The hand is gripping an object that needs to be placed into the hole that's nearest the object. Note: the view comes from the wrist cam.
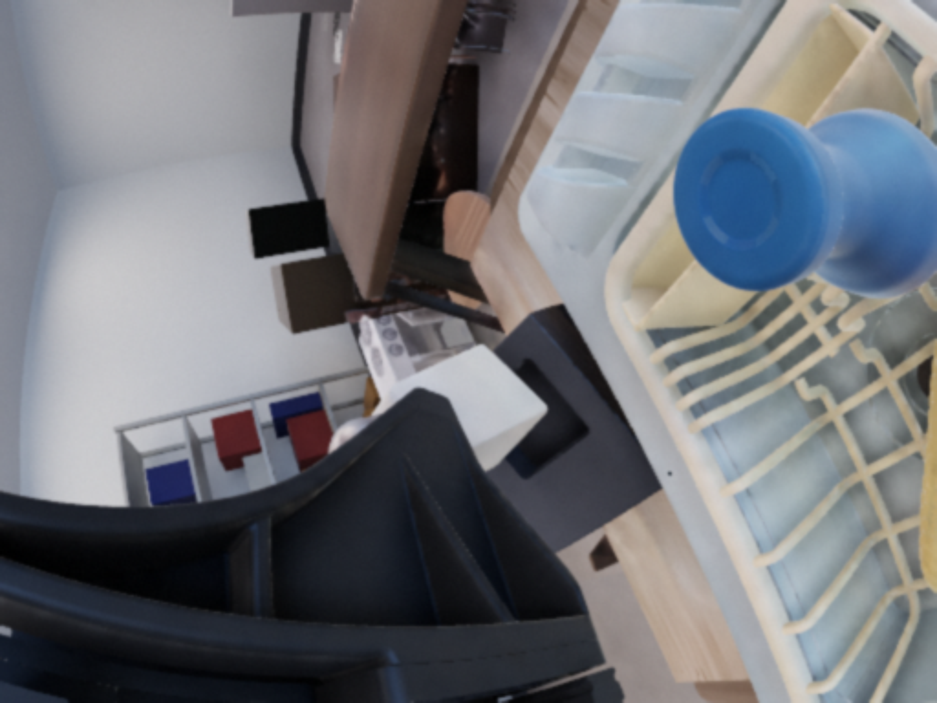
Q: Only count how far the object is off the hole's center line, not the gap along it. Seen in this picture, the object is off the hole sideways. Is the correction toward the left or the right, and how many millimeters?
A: Toward the right, 8 mm

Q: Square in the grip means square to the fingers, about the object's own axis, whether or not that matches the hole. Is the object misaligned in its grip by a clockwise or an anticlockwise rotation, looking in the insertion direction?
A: Anticlockwise

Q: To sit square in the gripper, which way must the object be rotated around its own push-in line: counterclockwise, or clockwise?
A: It must be rotated clockwise, by 7.3 degrees.

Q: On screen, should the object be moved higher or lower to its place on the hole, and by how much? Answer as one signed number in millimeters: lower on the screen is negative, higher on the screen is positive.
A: -11 mm

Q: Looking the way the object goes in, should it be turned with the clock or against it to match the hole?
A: With it
